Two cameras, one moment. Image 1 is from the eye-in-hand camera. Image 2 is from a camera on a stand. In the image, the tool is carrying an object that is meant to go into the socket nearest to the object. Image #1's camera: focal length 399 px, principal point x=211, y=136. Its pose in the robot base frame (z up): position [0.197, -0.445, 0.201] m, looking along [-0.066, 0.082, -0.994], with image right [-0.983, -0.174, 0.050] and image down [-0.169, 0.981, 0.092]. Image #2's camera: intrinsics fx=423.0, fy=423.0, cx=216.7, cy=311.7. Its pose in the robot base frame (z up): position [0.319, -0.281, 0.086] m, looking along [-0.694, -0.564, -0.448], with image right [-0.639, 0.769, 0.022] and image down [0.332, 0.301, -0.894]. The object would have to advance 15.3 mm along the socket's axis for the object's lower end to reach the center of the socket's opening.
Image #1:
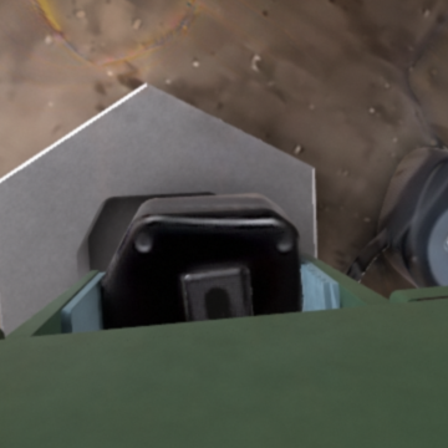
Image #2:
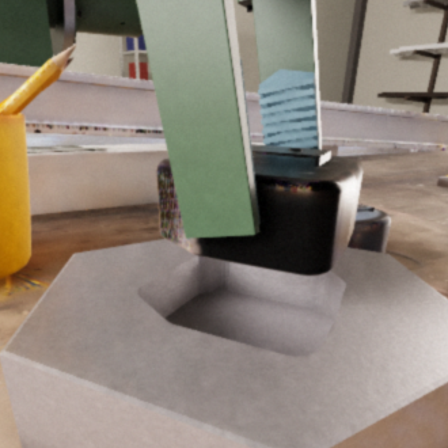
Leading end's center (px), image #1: x=202, y=275
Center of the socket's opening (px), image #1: x=159, y=269
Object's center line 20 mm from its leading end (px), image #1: x=203, y=298
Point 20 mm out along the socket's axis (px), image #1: x=155, y=290
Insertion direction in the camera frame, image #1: [-0.05, -0.09, 0.99]
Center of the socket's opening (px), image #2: x=246, y=289
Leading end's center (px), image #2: x=260, y=236
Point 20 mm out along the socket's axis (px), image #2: x=249, y=237
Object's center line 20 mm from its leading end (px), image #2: x=263, y=184
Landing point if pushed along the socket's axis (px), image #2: x=258, y=271
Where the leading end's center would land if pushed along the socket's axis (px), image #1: x=201, y=260
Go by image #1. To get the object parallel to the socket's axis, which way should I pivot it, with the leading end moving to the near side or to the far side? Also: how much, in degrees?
0°
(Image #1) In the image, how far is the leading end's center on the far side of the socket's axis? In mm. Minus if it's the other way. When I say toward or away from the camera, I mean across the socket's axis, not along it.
-5.3
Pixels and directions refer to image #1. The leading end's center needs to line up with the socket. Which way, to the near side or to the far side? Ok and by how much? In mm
5.3 mm to the far side
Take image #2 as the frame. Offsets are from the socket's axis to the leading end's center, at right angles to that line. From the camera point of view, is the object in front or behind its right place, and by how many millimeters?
Behind, 19.3 mm
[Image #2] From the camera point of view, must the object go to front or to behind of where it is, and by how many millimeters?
To front, 19.3 mm
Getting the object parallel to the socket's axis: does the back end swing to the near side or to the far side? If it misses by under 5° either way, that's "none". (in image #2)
none
